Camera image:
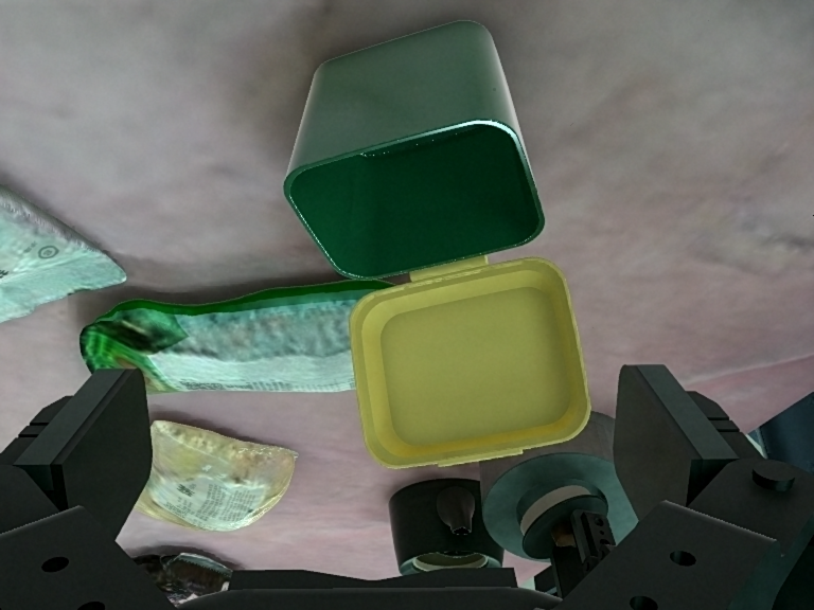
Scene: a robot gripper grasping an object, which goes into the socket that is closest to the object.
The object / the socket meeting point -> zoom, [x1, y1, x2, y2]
[440, 380, 670, 610]
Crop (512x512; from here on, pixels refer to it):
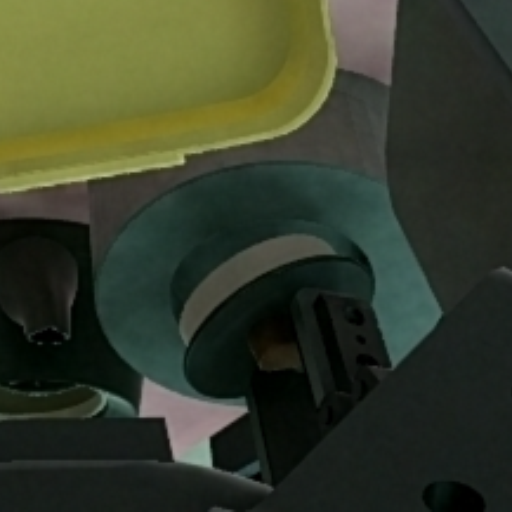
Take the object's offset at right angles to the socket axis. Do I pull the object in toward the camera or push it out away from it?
Push it out away from the camera, 17.1 mm.
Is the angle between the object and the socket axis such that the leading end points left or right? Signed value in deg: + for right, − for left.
-20
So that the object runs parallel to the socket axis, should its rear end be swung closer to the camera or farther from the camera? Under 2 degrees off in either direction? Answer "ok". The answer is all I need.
closer
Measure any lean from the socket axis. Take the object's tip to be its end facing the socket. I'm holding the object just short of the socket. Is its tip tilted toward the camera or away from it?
Toward the camera.
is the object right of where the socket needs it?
no
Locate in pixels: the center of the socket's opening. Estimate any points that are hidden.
(271,292)
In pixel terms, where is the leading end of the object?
(256,293)
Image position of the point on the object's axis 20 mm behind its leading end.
(291,348)
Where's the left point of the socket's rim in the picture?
(170,305)
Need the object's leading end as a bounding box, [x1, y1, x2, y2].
[178, 233, 333, 350]
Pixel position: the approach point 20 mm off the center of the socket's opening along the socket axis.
(280,344)
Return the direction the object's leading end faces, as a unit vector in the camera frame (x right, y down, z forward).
[-0.36, -0.60, 0.72]
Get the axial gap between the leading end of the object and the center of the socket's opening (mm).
15.2 mm
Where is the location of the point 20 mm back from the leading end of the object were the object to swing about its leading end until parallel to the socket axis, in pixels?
(265,347)
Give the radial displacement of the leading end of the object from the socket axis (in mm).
17.6 mm
